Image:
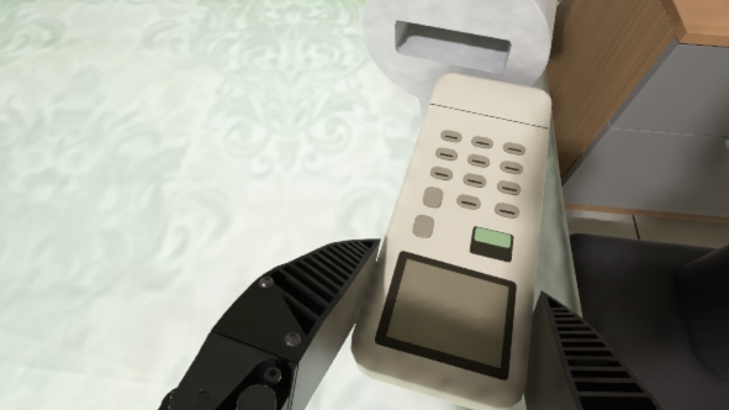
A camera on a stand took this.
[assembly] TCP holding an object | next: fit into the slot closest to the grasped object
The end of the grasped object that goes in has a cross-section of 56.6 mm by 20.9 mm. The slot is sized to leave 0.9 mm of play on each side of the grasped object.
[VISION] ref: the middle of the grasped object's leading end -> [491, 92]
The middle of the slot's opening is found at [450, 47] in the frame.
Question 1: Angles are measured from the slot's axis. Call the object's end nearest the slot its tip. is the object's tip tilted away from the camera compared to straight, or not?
yes
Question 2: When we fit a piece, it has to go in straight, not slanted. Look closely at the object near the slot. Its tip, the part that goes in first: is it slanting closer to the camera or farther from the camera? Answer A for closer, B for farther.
B
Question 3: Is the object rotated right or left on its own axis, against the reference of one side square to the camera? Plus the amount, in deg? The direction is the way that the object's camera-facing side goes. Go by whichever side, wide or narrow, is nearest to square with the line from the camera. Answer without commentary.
1 deg right
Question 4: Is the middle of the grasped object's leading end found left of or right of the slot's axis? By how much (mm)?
27 mm right
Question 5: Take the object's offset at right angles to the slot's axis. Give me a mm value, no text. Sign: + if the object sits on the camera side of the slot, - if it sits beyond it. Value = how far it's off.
-15
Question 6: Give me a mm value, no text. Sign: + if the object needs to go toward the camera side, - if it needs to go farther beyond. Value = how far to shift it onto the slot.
15
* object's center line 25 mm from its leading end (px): [484, 127]
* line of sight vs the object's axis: 43 deg
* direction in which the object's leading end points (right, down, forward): [0.29, -0.75, 0.59]
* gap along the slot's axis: 9 mm
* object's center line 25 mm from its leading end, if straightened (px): [483, 130]
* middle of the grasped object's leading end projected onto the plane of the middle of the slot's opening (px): [494, 80]
